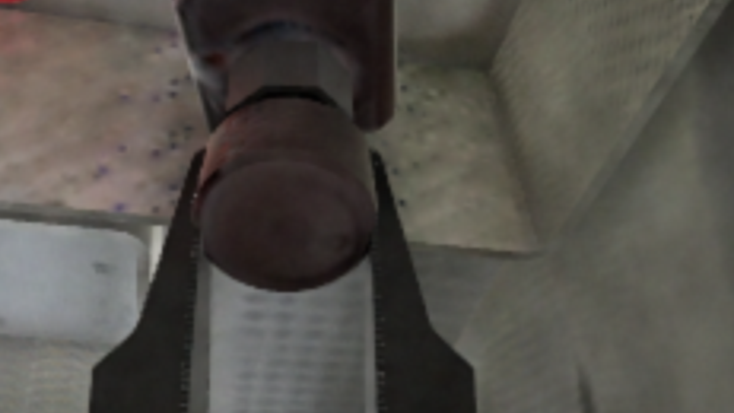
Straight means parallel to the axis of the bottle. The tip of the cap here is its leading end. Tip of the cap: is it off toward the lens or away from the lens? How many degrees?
Away from the lens, 9.8°

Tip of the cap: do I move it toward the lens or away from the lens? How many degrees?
Toward the lens, 9.8°
